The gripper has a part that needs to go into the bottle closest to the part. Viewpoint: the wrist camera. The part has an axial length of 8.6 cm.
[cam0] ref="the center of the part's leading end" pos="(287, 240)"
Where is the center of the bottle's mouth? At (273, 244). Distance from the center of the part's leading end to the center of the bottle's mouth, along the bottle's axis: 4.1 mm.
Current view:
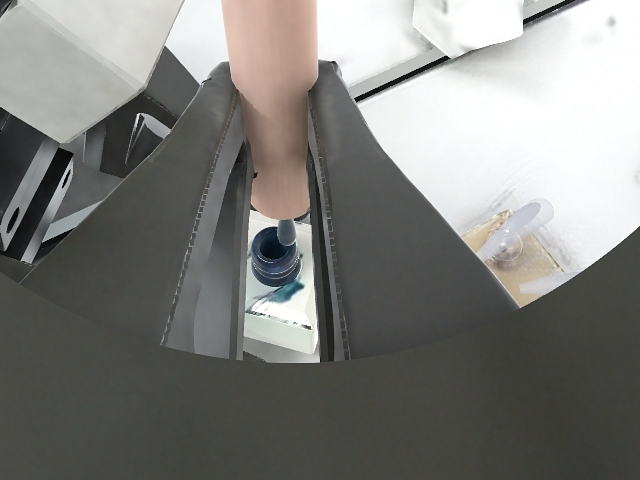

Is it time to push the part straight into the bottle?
Not yet. Shift the part 4 mm left. Then guide it straight in.
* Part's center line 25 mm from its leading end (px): (283, 188)
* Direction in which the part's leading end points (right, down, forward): [-0.01, 0.44, 0.90]
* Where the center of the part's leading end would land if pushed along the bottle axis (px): (287, 246)
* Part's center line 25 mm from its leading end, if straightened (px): (283, 191)
